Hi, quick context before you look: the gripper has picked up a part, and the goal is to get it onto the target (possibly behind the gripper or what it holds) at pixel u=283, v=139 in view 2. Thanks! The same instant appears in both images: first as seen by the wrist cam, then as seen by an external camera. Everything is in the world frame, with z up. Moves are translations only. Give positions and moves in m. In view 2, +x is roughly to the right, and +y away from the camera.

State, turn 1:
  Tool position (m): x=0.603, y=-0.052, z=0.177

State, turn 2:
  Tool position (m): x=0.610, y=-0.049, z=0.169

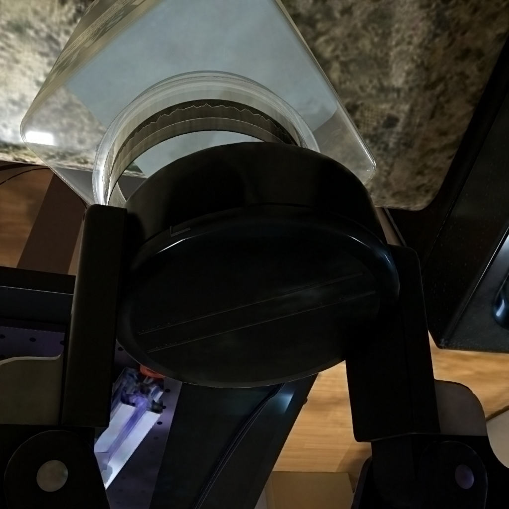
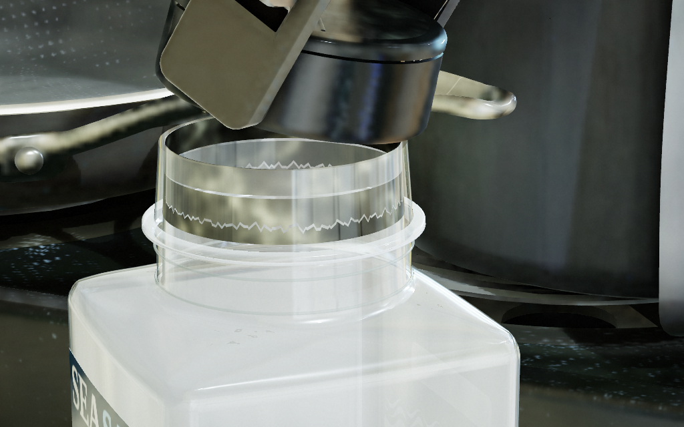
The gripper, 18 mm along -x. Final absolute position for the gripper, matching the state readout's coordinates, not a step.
x=0.592, y=-0.049, z=0.169

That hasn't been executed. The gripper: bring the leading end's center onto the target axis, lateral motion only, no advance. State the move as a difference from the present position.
x=-0.001, y=-0.007, z=0.000
